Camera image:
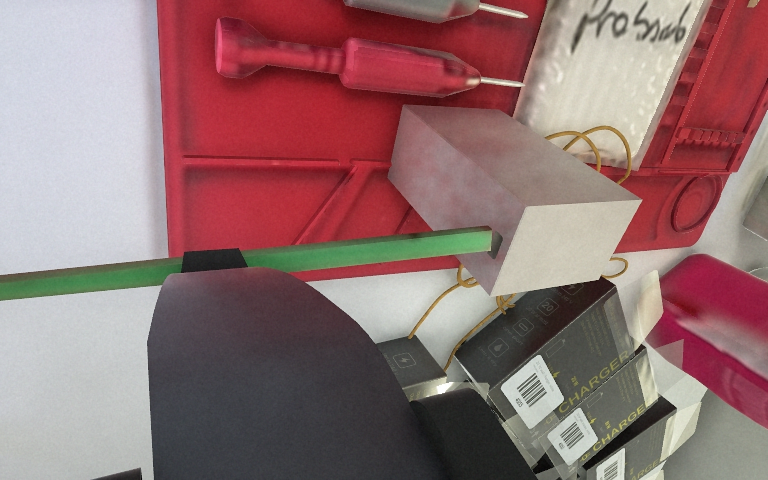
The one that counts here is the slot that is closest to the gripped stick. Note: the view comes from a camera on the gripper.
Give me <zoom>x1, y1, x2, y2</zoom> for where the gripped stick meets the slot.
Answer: <zoom>390, 170, 560, 340</zoom>
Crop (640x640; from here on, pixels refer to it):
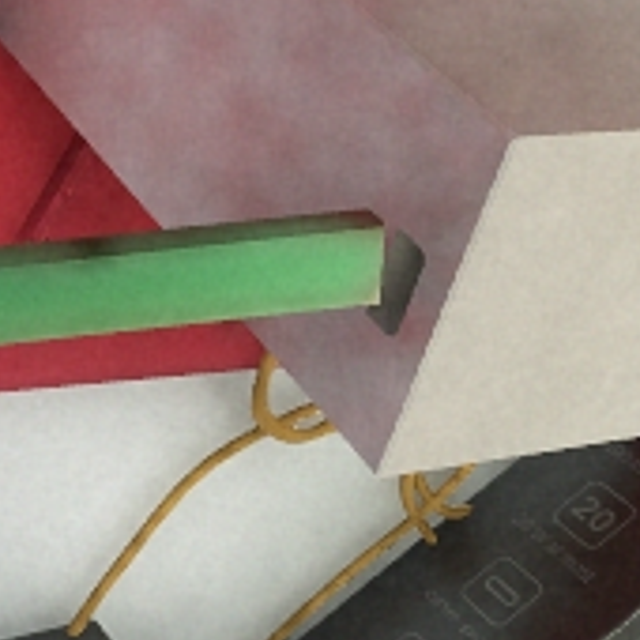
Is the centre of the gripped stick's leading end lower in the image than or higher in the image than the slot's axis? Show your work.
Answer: Leading end at (383, 261), slot at (396, 284)
Gap along the axis ≈ 5.3 mm
Pushed straight in, it lands at (440, 256)
Its miss has a component of 24.3 px toward the top of the picture
Scale that way ≈ 13.3 px/mm
Offset = 24.3 / 13.3 = 1.8 mm
Answer: higher
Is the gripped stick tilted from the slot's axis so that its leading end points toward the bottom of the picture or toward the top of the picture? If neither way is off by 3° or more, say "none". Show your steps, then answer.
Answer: Leading end at (383, 261)
30 mm back along its center line: (16, 299)
If it were straight, that would be at (16, 296)
The difference has a component of 2.7 px toward the bottom of the picture
At about 15.32 px/mm, that's 2.7 / 15.32 = 0.2 mm
Its back end leans asin(0.2 / 30) = 0° that way
Answer: none
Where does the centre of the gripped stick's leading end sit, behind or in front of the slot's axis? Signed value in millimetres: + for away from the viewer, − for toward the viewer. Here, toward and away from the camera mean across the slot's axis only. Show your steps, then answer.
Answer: Leading end at (383, 261), slot at (396, 284)
Gap along the axis ≈ 5.3 mm
Pushed straight in, it lands at (440, 256)
Its miss has a component of 47.2 px toward the viewer
Scale that way ≈ 8.69 px/mm
Offset = 47.2 / 8.69 = 5.4 mm
Answer: -5.4
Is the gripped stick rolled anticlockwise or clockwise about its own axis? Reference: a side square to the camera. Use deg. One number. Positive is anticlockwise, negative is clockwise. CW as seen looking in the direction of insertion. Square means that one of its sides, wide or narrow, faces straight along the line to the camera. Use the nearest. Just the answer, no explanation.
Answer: -33
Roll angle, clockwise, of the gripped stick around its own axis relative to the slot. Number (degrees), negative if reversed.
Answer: -5
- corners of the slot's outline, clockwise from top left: (398, 226), (428, 254), (394, 342), (365, 313)
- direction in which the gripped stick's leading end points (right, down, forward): [0.90, -0.08, 0.43]
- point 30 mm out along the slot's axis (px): (51, 320)
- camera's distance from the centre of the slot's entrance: 14.0 cm
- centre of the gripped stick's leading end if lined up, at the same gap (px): (340, 290)
